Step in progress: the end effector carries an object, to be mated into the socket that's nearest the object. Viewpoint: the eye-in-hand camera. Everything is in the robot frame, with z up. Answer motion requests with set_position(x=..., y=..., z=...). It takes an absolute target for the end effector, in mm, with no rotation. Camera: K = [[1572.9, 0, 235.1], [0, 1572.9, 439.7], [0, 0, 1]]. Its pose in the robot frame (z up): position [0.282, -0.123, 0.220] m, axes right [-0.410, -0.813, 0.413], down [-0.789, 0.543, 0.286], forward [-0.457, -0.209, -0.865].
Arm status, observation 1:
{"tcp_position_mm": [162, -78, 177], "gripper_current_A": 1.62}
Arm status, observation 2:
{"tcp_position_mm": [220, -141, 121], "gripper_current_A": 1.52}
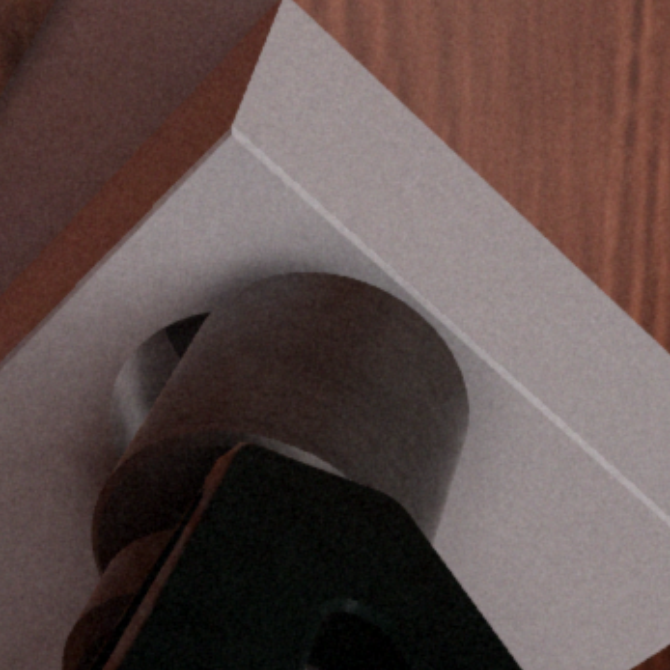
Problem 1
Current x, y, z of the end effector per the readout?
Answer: [220, -141, 121]
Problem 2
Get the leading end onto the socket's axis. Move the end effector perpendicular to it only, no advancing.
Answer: set_position(x=215, y=-132, z=114)
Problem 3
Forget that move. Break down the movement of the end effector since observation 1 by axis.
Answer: [58, -63, -56]
